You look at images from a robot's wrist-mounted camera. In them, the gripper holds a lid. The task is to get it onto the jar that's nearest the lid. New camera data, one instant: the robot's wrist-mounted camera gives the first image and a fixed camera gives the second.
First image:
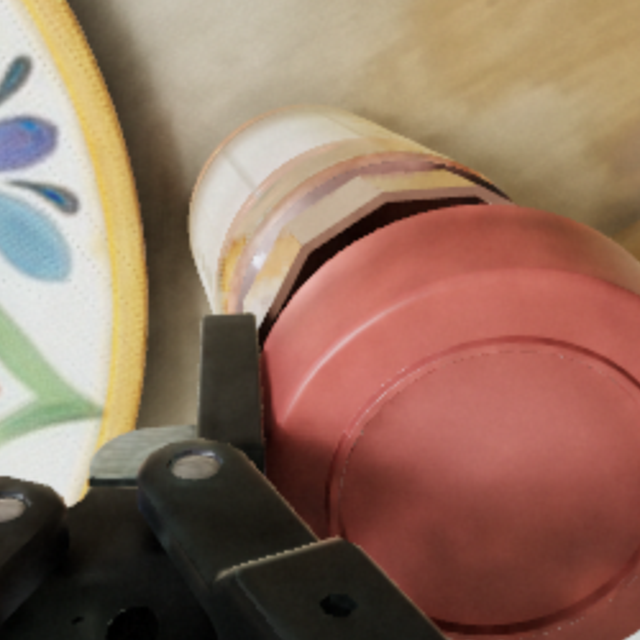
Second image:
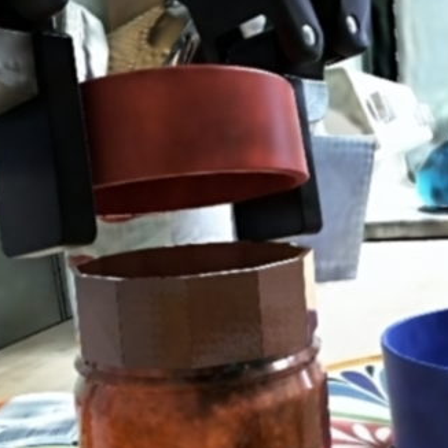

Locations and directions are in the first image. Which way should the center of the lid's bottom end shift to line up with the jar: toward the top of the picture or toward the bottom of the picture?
Up

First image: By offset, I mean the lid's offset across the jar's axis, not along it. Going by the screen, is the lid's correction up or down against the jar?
The correction is up on the screen.

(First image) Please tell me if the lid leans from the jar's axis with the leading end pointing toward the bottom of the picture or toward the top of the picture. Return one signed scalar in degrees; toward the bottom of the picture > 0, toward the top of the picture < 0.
-10

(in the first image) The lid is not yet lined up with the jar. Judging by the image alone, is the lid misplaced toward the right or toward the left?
Toward the right

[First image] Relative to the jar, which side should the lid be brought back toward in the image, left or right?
Left
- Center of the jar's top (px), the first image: (434, 362)
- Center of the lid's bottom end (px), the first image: (468, 412)
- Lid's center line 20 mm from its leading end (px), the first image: (502, 495)
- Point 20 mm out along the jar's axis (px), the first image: (479, 407)
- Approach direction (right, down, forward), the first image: [-0.10, -0.23, 0.97]
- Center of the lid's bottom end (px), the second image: (172, 196)
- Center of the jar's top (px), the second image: (191, 256)
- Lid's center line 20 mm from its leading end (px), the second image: (161, 102)
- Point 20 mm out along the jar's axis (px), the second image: (182, 159)
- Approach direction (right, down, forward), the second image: [0.08, 0.99, 0.10]
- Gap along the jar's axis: 13 mm
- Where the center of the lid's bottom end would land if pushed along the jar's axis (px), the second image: (177, 256)
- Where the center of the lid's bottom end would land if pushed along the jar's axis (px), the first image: (440, 383)
